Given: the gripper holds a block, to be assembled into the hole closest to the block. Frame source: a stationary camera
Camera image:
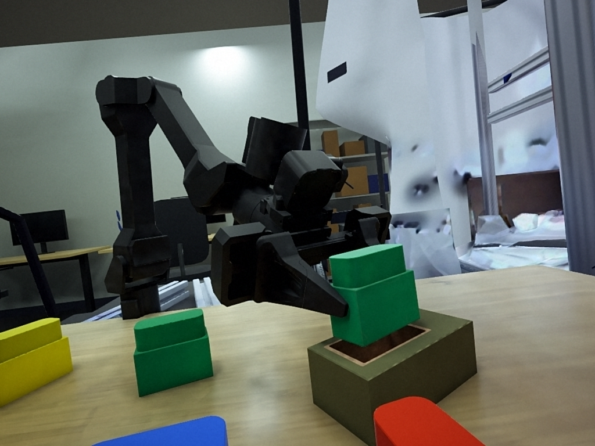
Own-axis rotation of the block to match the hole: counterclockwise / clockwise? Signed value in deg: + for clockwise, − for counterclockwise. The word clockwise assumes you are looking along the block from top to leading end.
0.8
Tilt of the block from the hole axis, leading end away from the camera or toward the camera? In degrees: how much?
Toward, 1.5°
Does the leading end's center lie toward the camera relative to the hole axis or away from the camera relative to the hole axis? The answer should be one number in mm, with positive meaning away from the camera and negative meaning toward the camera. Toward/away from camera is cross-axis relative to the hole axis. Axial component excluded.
-0.8
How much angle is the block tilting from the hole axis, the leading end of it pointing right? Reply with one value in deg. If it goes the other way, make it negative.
2.3
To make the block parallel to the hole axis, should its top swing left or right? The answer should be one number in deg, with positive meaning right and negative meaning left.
2.3
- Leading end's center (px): (377, 327)
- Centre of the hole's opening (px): (378, 338)
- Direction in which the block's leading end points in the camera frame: [0.14, 0.99, 0.01]
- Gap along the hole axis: 9.0 mm
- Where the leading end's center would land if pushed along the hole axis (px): (378, 338)
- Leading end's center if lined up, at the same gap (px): (377, 326)
